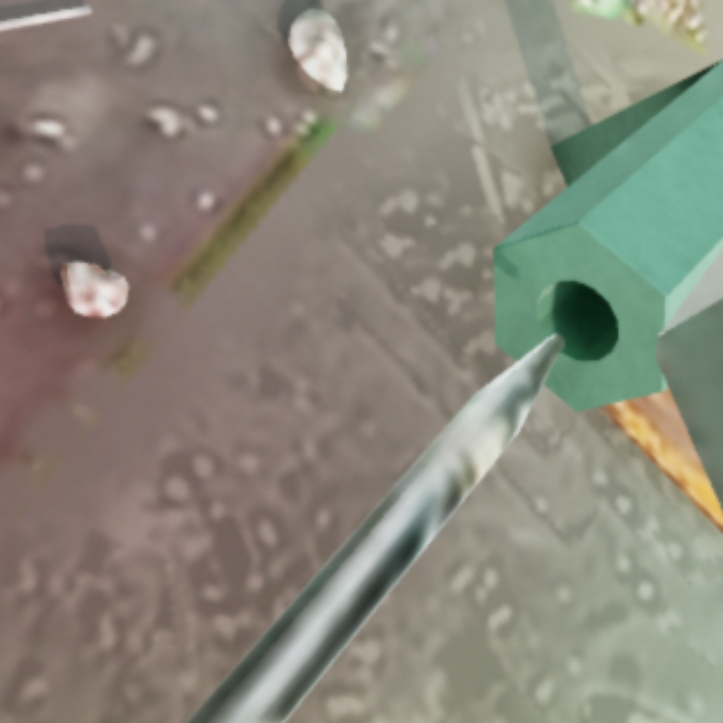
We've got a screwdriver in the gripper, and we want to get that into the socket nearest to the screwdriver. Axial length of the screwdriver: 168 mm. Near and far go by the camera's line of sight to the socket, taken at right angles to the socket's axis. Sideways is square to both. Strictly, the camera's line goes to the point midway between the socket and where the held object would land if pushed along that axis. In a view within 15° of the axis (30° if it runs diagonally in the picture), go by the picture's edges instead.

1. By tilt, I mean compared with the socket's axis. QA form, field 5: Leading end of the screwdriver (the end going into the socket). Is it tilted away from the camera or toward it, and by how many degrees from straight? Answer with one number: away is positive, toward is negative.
3°
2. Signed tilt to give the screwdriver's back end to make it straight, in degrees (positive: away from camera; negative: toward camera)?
+3°
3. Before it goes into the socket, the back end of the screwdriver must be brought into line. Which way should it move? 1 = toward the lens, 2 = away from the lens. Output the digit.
2
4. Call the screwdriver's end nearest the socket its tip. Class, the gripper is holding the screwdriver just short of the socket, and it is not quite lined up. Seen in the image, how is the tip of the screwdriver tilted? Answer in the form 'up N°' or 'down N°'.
up 4°
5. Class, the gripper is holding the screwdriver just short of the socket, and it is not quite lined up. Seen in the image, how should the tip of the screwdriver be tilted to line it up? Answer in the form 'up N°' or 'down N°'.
down 4°
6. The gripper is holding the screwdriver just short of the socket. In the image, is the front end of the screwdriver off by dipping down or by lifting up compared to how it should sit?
up
